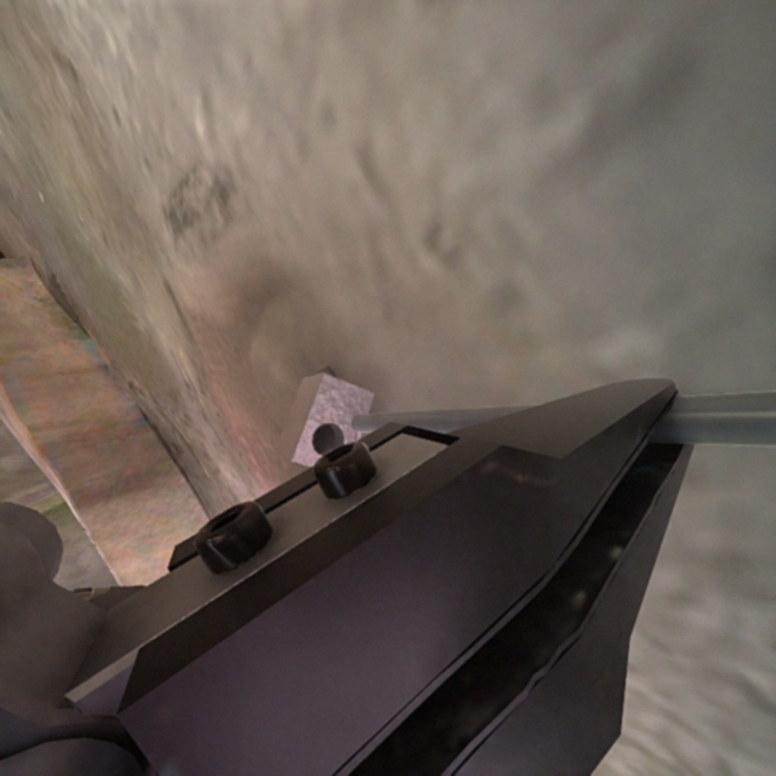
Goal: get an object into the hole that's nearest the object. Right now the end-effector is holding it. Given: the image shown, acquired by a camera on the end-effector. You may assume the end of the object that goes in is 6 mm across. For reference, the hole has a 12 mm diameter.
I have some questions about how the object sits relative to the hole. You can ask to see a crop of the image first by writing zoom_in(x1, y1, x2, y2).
zoom_in(280, 330, 430, 480)
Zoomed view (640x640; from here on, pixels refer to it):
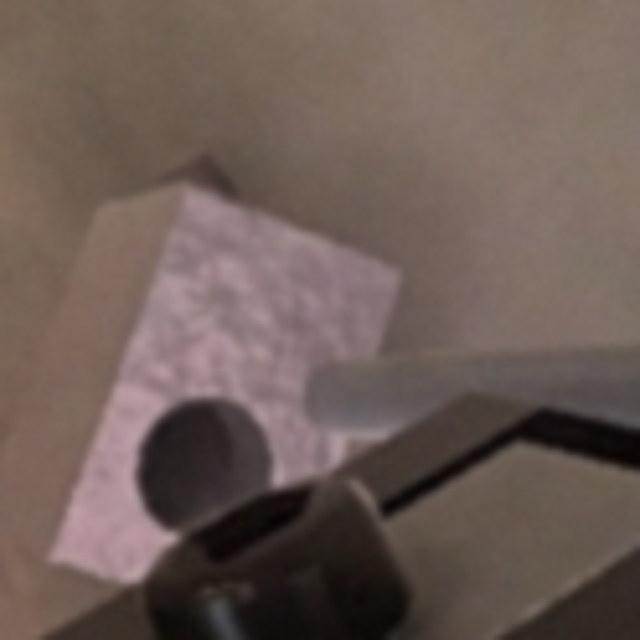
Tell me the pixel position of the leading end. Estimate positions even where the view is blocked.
[330, 397]
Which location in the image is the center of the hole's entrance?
[205, 468]
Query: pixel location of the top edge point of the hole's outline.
[220, 397]
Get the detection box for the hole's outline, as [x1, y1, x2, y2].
[136, 396, 272, 540]
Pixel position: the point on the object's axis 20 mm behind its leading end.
[474, 395]
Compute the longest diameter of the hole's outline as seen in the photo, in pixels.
146
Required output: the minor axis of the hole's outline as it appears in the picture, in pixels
134
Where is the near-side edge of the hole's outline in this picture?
[136, 456]
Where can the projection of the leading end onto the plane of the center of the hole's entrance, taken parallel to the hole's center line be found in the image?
[266, 390]
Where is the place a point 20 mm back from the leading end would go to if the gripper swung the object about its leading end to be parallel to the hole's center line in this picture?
[443, 410]
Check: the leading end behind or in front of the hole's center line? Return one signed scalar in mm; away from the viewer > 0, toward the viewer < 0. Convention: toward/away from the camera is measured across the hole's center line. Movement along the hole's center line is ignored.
3.8
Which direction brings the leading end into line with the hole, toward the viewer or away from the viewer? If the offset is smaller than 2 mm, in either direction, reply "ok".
toward
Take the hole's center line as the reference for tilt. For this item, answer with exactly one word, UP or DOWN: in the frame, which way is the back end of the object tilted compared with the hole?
UP
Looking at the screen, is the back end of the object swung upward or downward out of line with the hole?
upward
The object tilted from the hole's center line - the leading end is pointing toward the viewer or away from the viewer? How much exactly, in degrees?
6° toward
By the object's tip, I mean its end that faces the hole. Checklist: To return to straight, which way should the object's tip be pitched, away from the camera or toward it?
The tip should be pitched 6° away from the camera.
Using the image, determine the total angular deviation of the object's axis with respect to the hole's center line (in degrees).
7
